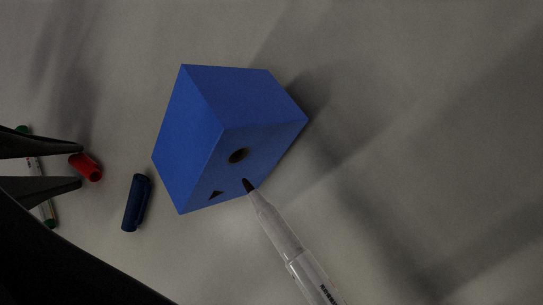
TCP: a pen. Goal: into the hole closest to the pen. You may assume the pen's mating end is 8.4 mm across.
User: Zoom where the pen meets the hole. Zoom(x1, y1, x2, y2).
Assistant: zoom(180, 130, 300, 250)
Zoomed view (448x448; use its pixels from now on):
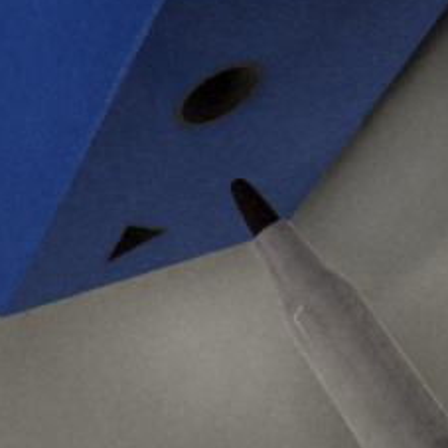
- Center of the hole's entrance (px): [219, 95]
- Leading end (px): [234, 180]
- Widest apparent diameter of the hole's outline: 86 px
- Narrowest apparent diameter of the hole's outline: 38 px
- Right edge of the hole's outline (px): [256, 72]
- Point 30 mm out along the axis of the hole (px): [373, 333]
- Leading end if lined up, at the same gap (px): [253, 147]
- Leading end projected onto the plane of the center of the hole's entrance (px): [202, 129]

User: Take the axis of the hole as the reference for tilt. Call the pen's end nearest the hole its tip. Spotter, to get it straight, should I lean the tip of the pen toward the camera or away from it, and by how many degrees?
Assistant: Away from the camera, 4°

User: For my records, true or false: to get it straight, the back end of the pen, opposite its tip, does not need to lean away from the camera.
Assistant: True

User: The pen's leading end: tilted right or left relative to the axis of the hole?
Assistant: Left

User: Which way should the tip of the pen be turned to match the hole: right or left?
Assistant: Right

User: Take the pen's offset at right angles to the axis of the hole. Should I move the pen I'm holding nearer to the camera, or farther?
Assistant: I should move it nearer.

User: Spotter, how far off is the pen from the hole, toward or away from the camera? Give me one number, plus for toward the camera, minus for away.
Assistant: -4.8 mm
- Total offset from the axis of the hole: 0.0059 m
